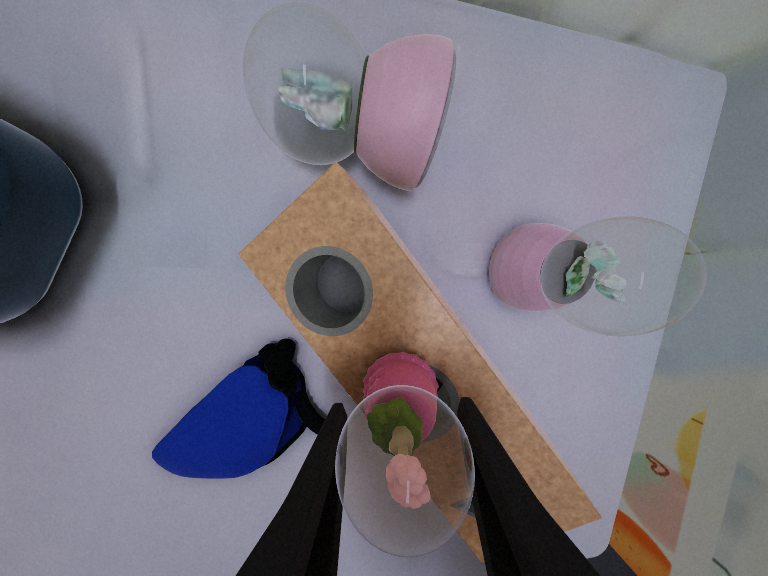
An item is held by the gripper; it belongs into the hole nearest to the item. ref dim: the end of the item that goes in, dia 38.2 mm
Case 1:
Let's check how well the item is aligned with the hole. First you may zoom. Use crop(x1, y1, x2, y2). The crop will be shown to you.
crop(230, 276, 530, 576)
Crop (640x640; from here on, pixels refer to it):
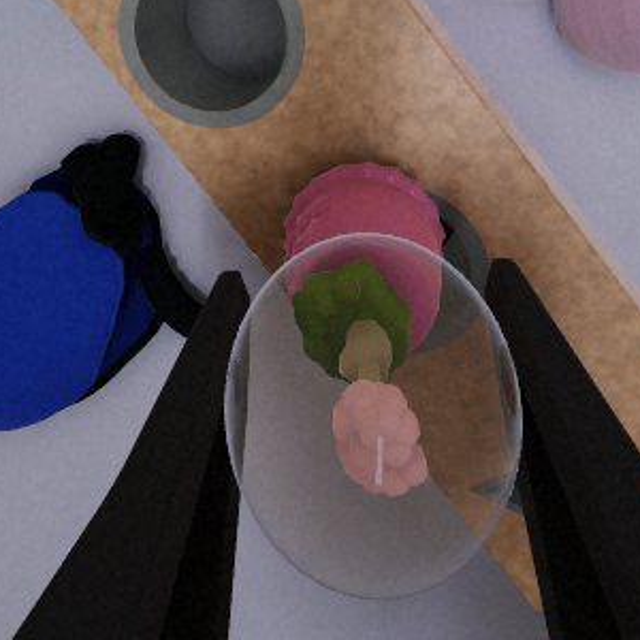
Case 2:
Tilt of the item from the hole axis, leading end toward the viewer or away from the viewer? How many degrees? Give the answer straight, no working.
1° away
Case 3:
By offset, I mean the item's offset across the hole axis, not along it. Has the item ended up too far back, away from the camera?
No
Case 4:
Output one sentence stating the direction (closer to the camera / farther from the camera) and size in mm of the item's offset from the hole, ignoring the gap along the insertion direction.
The item is 11.8 mm closer to the camera.
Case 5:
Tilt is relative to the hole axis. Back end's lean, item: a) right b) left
a
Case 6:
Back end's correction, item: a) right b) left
b
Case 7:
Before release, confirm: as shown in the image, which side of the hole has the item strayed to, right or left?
Left
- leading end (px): (363, 233)
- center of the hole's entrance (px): (391, 271)
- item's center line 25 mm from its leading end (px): (366, 306)
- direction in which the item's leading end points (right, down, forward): [0.04, -0.17, 0.99]
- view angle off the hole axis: 35°
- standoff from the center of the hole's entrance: 4.1 mm
